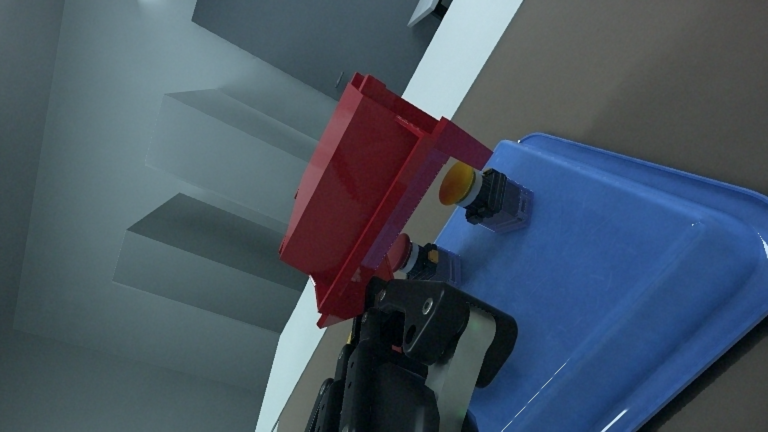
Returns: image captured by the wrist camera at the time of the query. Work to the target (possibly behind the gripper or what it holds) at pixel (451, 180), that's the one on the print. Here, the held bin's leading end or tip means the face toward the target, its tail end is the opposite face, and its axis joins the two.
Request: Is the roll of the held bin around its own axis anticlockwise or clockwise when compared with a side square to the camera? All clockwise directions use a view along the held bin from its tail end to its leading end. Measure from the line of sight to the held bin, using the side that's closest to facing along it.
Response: clockwise
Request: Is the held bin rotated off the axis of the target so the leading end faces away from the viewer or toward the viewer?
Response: away
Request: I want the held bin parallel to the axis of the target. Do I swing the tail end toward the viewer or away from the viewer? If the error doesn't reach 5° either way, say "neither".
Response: neither
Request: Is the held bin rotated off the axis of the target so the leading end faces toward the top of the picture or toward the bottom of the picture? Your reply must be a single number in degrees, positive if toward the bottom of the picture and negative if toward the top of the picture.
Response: 1
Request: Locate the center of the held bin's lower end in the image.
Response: [410, 193]
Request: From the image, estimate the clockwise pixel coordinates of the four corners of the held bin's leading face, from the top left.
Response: [425, 115], [495, 153], [389, 306], [367, 213]
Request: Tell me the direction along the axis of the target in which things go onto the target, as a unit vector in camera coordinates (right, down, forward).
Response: [0.87, 0.40, 0.27]
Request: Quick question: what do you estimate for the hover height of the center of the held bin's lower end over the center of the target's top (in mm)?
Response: 24.5
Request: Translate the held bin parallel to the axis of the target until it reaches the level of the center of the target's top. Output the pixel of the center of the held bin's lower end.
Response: [436, 206]
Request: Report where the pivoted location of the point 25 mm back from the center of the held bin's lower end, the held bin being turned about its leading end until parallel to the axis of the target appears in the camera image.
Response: [382, 179]
